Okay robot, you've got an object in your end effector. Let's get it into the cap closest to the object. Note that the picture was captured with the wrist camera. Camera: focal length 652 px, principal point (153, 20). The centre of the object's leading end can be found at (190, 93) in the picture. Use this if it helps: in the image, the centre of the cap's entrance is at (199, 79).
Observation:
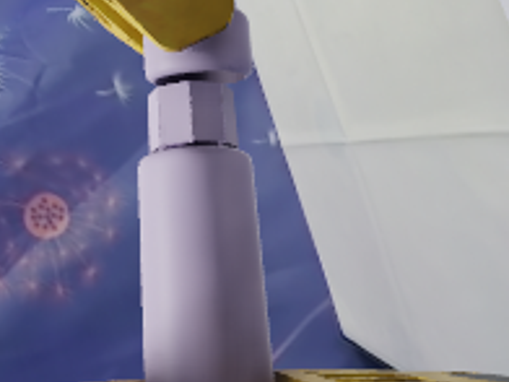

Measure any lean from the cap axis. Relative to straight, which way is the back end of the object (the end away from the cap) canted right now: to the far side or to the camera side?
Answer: Camera side
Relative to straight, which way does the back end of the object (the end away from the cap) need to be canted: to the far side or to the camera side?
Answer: Far side
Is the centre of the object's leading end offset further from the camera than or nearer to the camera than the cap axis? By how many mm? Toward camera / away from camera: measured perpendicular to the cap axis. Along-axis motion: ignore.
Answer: Hard to tell from this view: probably between 4 mm nearer and 9 mm further. I'd look again from closer, or from another side.
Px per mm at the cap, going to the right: 5.0
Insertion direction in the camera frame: [-0.05, -0.96, 0.26]
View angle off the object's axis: 73°
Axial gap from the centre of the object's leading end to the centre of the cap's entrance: 3 mm
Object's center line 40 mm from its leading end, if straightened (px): (205, 312)
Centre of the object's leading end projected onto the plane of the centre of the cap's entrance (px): (189, 80)
